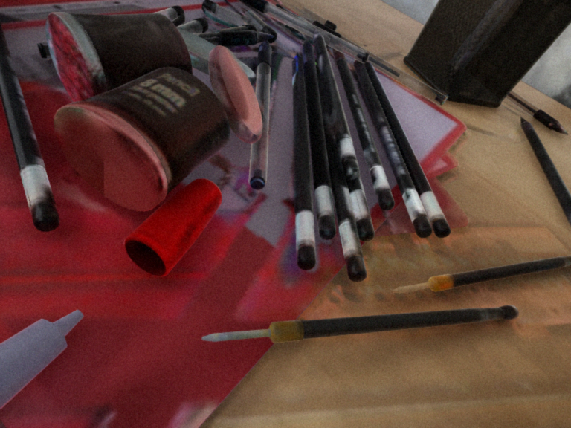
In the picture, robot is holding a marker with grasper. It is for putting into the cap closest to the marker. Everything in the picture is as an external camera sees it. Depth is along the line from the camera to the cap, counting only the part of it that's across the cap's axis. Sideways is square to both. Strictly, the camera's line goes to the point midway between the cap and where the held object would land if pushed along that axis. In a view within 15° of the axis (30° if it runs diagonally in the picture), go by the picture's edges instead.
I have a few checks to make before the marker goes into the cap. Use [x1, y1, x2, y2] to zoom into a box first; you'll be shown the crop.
[0, 140, 270, 410]
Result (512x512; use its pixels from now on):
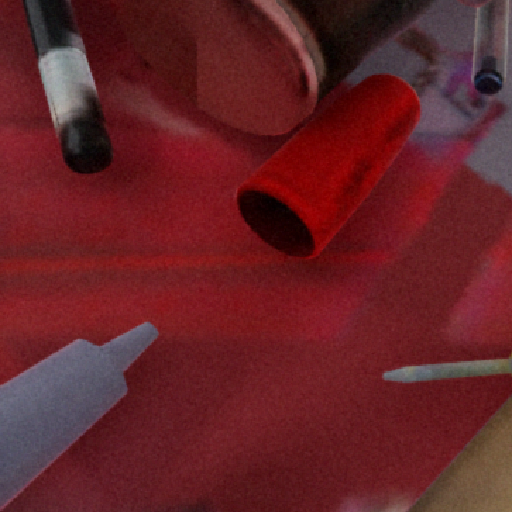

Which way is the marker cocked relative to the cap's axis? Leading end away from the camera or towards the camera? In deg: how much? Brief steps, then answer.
Leading end at (152, 328)
10 mm back along its center line: (76, 385)
If it were straight, that would be at (87, 394)
The difference has a component of 0.1 px towards the camera
At about 1.69 px/mm, that's 0.1 / 1.69 = 0.1 mm
Its rear end leans asin(0.1 / 10) = 1° that way, so its leading end points away from the camera
Final answer: 1° away

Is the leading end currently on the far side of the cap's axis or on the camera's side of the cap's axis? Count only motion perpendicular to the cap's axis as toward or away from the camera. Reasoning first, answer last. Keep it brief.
Leading end at (152, 328), cap at (275, 224)
Gap along the axis ≈ 22.9 mm
Pushed straight in, it lands at (270, 210)
Its miss has a component of 6.8 px towards the camera
Scale that way ≈ 2.97 px/mm
Offset = 6.8 / 2.97 = 2.3 mm
Final answer: camera's side

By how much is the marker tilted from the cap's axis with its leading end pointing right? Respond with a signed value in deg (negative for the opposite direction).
9

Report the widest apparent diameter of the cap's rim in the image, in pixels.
89

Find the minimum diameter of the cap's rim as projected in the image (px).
40

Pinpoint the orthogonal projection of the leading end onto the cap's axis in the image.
(161, 342)
